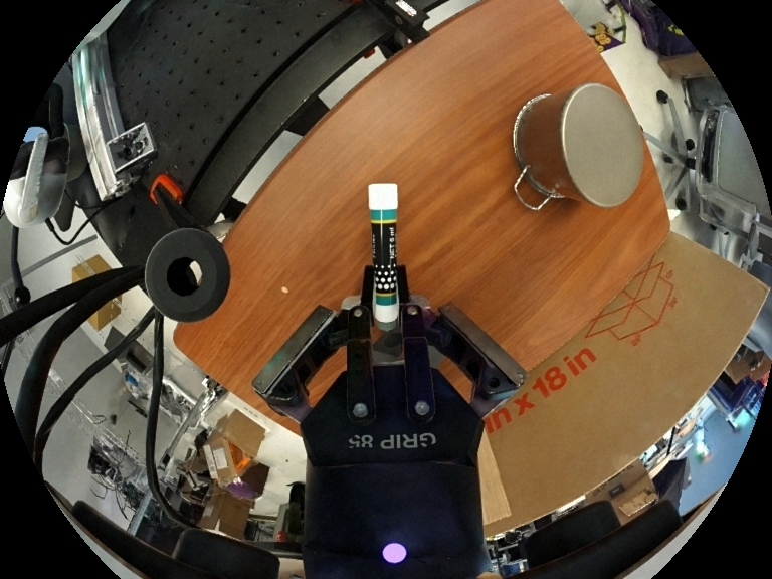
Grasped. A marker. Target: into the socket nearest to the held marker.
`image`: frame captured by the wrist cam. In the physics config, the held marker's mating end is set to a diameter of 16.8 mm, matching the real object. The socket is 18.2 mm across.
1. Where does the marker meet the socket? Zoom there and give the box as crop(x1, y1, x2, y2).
crop(320, 250, 460, 390)
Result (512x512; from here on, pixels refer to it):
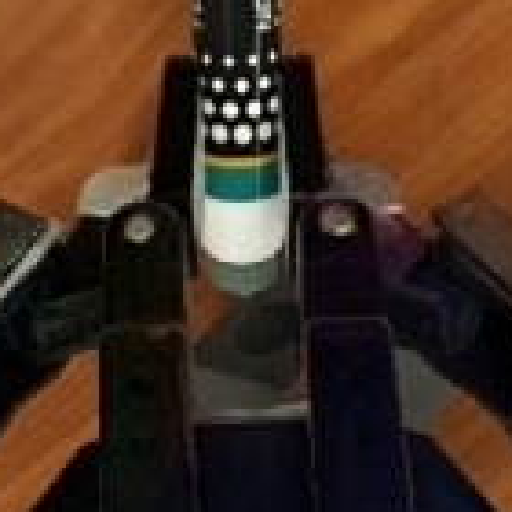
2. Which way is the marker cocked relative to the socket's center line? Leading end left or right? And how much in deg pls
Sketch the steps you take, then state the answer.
Leading end at (243,295)
50 mm back along its center line: (237,54)
If it were straight, that would be at (143,80)
The difference has a component of 96.0 px right
At about 5.48 px/mm, that's 96.0 / 5.48 = 17.5 mm
Its rear end leans asin(17.5 / 50) = 20° that way, so its leading end points left
So: Left, 20 degrees
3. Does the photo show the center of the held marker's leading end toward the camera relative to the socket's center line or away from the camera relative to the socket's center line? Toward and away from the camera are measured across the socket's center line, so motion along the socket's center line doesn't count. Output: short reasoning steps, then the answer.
Leading end at (243,295), socket at (272,327)
Gap along the axis ≈ 17.9 mm
Pushed straight in, it lands at (274,361)
Its miss has a component of 31.6 px toward the camera
Scale that way ≈ 2.64 px/mm
Offset = 31.6 / 2.64 = 12.0 mm
So: Toward
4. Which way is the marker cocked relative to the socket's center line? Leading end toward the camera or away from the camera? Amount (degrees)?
Toward, 1 degree
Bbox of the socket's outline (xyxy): [234, 300, 310, 355]
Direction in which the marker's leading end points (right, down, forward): [0.03, 0.94, 0.35]
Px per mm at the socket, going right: 4.5
